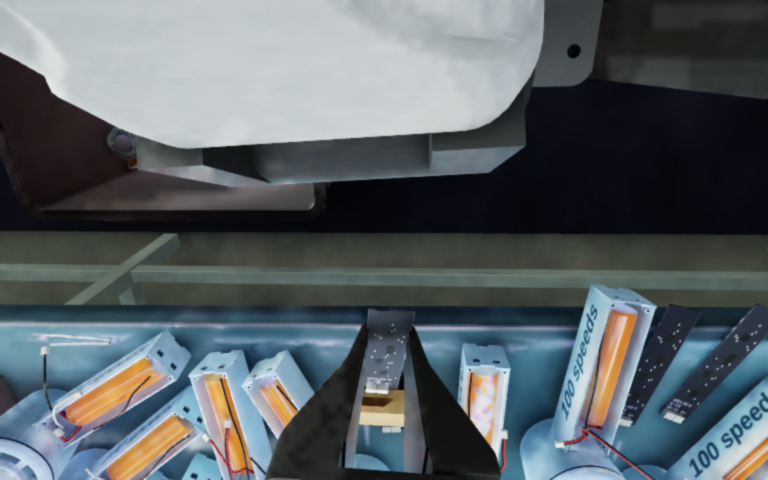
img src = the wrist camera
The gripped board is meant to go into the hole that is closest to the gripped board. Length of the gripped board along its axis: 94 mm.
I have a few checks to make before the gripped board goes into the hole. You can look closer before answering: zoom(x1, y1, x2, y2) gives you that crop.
zoom(330, 320, 440, 430)
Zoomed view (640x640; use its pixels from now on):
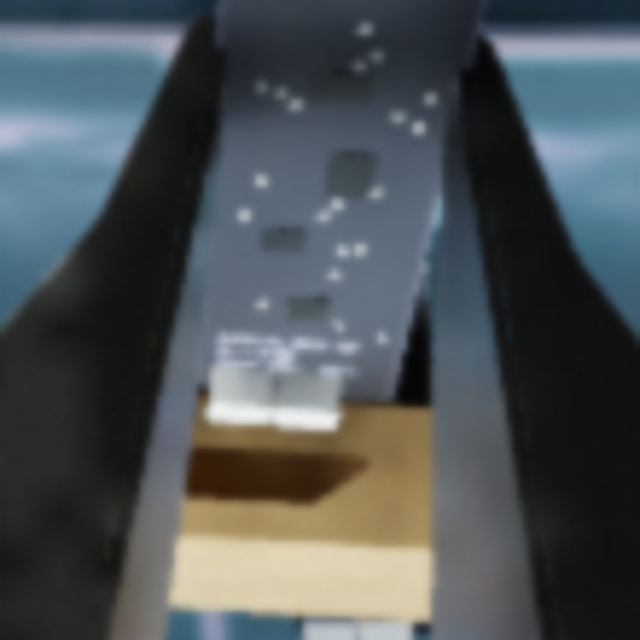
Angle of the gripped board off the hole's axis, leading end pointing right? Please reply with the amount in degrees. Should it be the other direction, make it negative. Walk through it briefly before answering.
Leading end at (294, 407)
50 mm back along its center line: (324, 211)
If it were straight, that would be at (277, 201)
The difference has a component of 44.8 px right
At about 11.63 px/mm, that's 44.8 / 11.63 = 3.9 mm
Its rear end leans asin(3.9 / 50) = 4° that way, so its leading end points left
So: -4
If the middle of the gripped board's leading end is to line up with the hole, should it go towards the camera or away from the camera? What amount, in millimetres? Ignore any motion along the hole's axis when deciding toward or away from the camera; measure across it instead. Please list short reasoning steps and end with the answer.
Leading end at (294, 407), hole at (271, 476)
Gap along the axis ≈ 13.0 mm
Pushed straight in, it lands at (297, 450)
Its miss has a component of 22.7 px away from the camera
Scale that way ≈ 9.58 px/mm
Offset = 22.7 / 9.58 = 2.4 mm
So: 2.4 mm towards
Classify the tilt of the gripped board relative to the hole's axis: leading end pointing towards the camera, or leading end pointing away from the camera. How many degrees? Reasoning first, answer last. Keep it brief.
Leading end at (294, 407)
50 mm back along its center line: (324, 211)
If it were straight, that would be at (277, 201)
The difference has a component of 13.8 px towards the camera
At about 11.02 px/mm, that's 13.8 / 11.02 = 1.3 mm
Its rear end leans asin(1.3 / 50) = 1° that way, so its leading end points away from the camera
So: 1° away
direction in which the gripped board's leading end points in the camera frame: [-0.06, 0.61, 0.79]
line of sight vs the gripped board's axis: 19°
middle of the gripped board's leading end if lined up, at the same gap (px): (267, 433)
